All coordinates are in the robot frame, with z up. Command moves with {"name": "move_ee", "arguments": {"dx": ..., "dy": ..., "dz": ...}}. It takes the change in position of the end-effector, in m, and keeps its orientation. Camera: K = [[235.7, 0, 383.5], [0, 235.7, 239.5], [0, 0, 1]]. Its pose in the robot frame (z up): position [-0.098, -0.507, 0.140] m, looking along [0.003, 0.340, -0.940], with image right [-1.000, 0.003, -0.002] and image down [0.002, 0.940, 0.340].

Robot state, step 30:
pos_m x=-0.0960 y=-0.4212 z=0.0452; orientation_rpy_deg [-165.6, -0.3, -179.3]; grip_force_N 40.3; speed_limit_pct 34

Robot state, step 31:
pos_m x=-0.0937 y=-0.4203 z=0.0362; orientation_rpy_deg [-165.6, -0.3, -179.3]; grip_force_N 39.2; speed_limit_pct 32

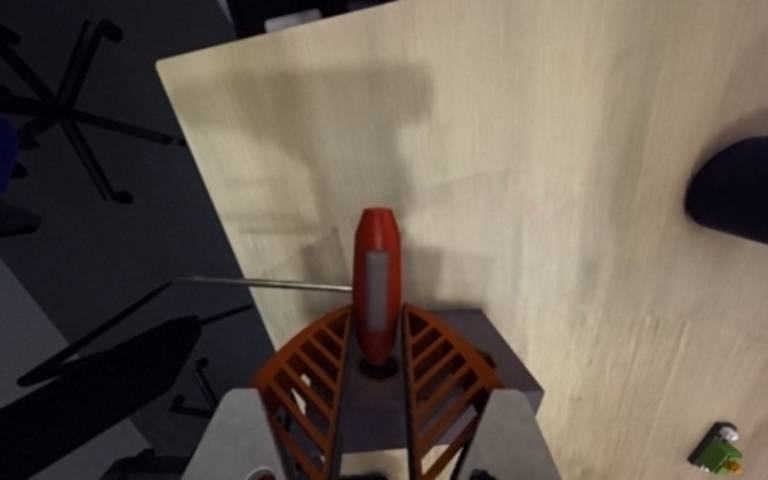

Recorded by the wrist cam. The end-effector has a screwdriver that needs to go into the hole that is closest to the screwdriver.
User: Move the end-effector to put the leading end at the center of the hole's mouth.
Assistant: {"name": "move_ee", "arguments": {"dx": -0.0011, "dy": 0.0140, "dz": -0.0087}}
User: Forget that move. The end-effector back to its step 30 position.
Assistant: {"name": "move_ee", "arguments": {"dx": -0.0023, "dy": -0.0009, "dz": 0.0090}}
